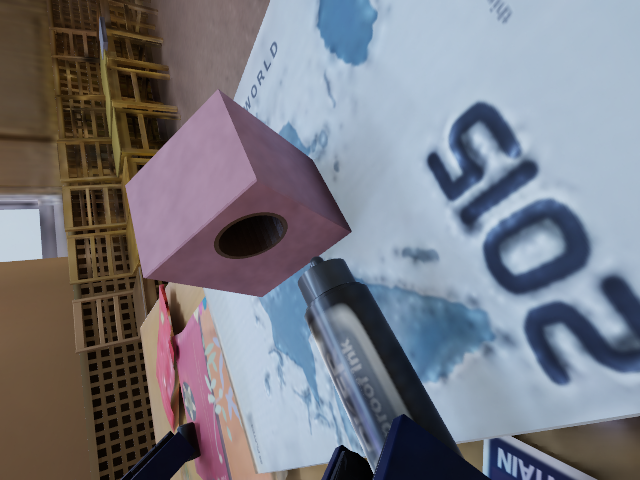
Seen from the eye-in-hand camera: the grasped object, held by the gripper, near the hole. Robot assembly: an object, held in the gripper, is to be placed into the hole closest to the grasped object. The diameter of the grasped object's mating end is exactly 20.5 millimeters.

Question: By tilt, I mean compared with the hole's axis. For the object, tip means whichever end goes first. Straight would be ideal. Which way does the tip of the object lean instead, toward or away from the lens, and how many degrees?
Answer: Toward the lens, 2°
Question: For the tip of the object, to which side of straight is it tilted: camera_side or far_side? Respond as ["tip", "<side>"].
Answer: ["tip", "camera_side"]
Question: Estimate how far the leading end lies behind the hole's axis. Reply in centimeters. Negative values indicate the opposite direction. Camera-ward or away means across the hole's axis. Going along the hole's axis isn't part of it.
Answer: 0.0
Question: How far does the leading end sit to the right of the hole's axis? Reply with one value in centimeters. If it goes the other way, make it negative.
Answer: +1.5
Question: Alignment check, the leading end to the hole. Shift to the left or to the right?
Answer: Left
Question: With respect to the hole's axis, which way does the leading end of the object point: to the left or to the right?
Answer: Left
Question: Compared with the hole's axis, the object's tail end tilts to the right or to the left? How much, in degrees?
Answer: Right, 2 degrees
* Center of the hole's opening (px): (252, 237)
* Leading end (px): (313, 257)
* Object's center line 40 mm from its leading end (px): (376, 382)
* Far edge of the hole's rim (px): (260, 251)
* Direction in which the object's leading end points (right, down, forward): [-0.42, -0.79, 0.44]
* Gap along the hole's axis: 1.6 cm
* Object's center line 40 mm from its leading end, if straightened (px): (372, 383)
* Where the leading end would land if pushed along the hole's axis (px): (295, 218)
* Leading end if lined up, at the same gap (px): (267, 277)
